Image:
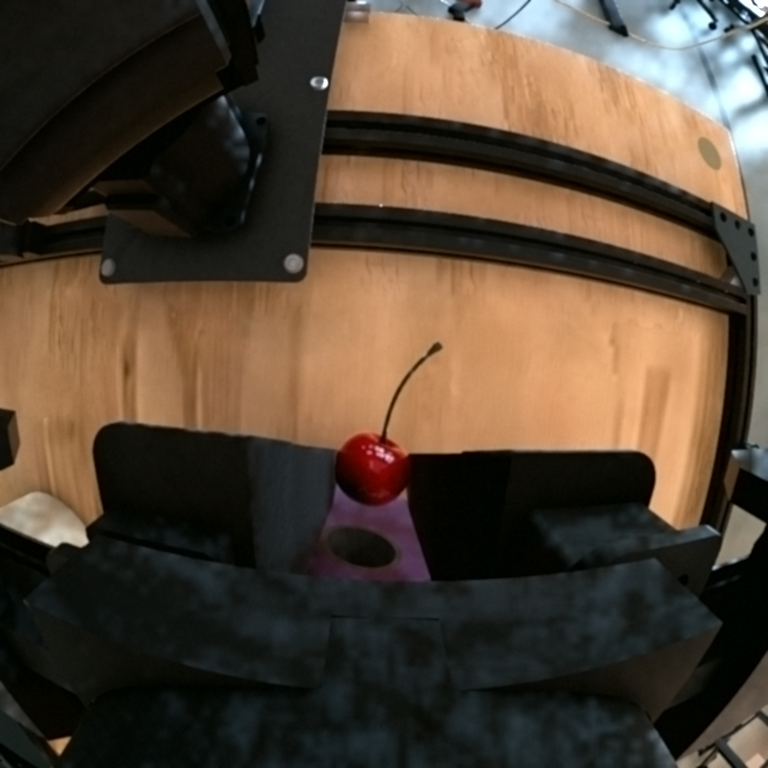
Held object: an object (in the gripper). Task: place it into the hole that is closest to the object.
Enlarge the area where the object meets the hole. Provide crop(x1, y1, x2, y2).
crop(200, 330, 560, 690)
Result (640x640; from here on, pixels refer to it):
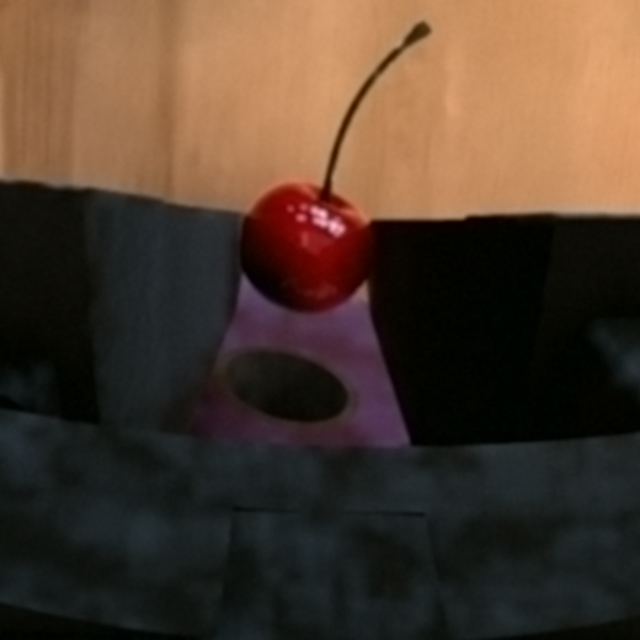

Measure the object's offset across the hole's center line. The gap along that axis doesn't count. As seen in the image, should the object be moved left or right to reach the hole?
Right

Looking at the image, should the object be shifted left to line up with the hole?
No

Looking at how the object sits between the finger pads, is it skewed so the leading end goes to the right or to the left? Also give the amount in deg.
Left, 20°

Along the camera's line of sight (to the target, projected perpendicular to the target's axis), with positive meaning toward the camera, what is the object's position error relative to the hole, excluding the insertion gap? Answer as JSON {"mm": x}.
{"mm": 3.1}

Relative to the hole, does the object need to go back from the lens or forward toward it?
Back from the lens, 3.1 mm.

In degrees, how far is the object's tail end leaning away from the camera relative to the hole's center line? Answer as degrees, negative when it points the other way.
-1

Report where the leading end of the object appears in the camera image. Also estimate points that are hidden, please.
(281, 298)

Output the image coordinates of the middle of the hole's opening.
(286, 384)

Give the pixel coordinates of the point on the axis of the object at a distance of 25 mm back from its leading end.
(340, 172)

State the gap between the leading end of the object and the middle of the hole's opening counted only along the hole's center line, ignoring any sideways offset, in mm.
18.4 mm

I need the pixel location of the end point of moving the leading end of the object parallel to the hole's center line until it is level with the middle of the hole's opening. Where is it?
(261, 386)
